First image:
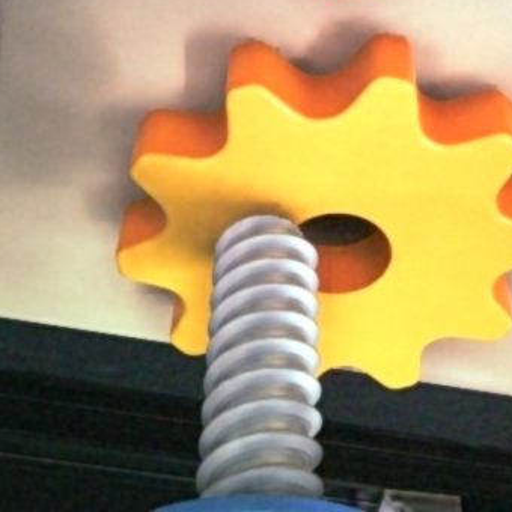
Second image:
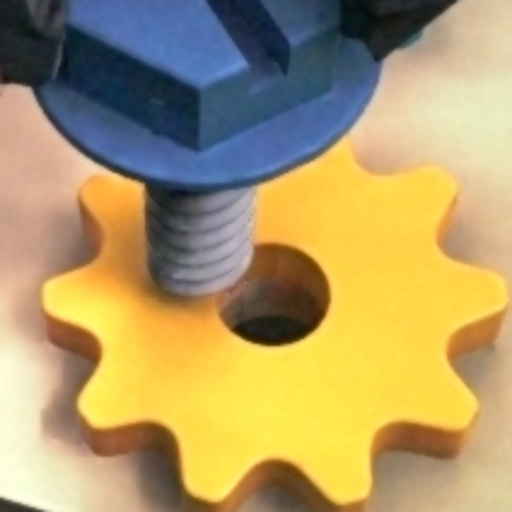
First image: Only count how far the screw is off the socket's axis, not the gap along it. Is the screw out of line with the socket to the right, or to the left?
left
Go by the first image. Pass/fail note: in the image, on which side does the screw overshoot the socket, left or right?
Left
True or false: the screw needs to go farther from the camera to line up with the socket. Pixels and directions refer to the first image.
True
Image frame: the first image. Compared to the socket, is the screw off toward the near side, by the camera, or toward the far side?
Toward the near side, 2.7 mm.
